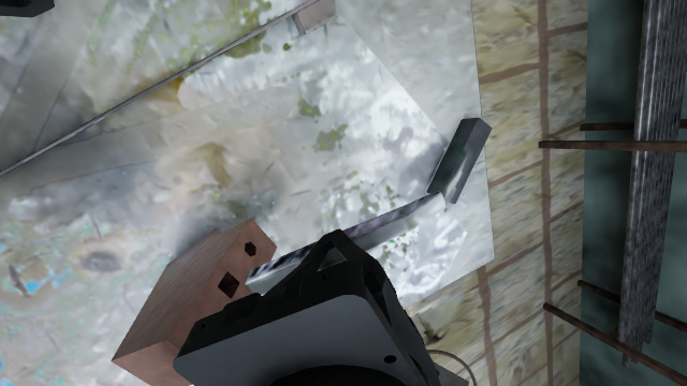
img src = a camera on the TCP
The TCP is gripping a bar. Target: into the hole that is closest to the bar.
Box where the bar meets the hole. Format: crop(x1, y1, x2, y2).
crop(170, 230, 320, 380)
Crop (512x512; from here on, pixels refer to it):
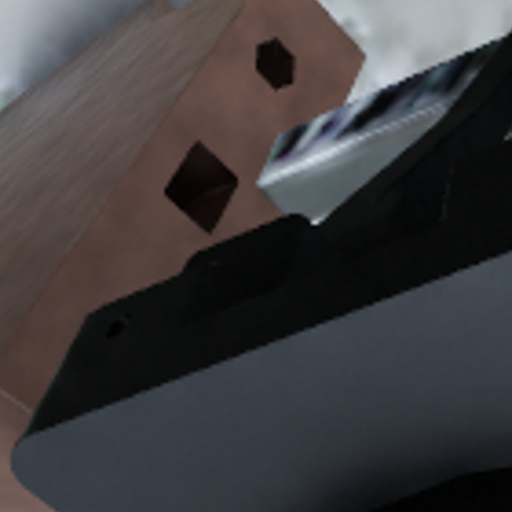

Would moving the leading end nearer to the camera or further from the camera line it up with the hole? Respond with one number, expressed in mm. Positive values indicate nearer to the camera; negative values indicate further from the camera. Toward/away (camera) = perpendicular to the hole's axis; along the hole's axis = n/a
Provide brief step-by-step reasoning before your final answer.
Leading end at (285, 181), hole at (203, 186)
Gap along the axis ≈ 32.2 mm
Pushed straight in, it lands at (181, 225)
Its miss has a component of 33.5 px nearer to the camera
Scale that way ≈ 3.64 px/mm
Offset = 33.5 / 3.64 = 9.2 mm
=> -9.2

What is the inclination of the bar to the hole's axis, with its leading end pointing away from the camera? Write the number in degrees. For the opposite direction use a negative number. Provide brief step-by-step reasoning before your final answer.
If it were straight, the bar would be seen about 47° from end-on
It's seen about 55° from end-on
Its rear end leans 55 - 47 = 8° further from the camera, so its leading end points nearer to the camera
=> -8

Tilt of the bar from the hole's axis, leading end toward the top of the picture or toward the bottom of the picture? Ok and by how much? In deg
0 deg

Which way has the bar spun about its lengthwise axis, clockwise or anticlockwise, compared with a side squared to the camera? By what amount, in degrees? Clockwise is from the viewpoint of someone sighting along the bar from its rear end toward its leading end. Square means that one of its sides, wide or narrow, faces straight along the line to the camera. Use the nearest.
34 deg anticlockwise

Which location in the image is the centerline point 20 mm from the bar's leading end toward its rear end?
(362, 147)

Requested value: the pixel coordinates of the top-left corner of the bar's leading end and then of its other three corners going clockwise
(275, 132), (314, 177), (295, 231), (252, 185)

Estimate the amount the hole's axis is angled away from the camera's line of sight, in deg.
43

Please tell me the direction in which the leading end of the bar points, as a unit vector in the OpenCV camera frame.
[-0.89, 0.42, 0.19]

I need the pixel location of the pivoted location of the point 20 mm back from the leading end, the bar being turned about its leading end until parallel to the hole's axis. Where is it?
(355, 151)
